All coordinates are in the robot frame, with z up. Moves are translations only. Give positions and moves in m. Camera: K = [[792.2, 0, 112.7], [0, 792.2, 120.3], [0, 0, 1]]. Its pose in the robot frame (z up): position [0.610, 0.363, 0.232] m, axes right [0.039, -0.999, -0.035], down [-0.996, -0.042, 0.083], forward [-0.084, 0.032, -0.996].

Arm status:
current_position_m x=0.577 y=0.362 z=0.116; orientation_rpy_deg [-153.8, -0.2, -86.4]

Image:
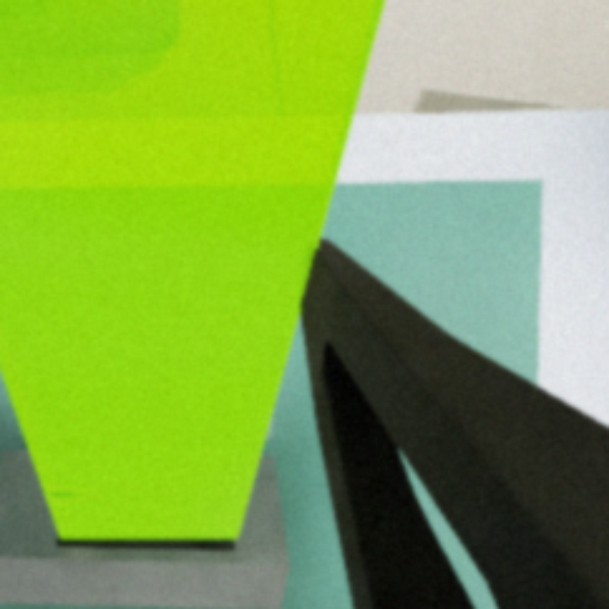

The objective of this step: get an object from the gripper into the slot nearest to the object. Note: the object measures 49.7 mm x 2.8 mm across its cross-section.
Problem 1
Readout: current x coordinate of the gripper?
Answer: 0.577 m
